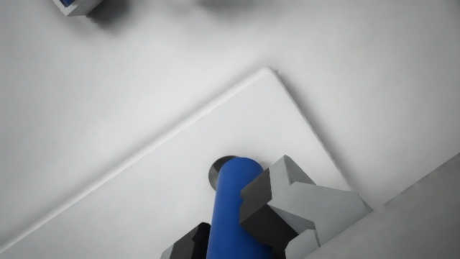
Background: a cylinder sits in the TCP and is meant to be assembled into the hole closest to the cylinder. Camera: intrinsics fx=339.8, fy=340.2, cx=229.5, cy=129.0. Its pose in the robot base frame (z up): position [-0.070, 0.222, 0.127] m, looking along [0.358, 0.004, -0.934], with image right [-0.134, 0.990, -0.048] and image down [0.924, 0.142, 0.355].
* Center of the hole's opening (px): (232,177)
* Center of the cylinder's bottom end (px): (241,177)
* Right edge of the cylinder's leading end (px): (265,179)
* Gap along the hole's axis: 6.3 mm
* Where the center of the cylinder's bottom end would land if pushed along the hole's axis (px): (242,169)
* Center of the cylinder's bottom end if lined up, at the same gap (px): (231,186)

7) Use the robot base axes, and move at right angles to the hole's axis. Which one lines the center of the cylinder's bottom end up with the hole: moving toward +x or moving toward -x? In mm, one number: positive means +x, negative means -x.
3.8

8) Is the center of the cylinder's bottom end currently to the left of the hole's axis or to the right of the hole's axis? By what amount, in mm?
Right, 3.3 mm

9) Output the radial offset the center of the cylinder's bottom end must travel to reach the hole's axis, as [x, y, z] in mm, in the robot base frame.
[3.8, -3.0, 0.0]

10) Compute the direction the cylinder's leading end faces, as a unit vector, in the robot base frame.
[0.00, -0.01, -1.00]

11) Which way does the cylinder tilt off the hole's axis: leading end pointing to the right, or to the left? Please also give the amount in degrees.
0°

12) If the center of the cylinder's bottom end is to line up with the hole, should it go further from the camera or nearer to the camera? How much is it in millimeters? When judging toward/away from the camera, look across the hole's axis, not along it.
Further, 3.5 mm

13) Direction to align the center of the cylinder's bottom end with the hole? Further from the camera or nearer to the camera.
Further

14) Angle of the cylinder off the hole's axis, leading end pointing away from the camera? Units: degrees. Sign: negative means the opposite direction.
0
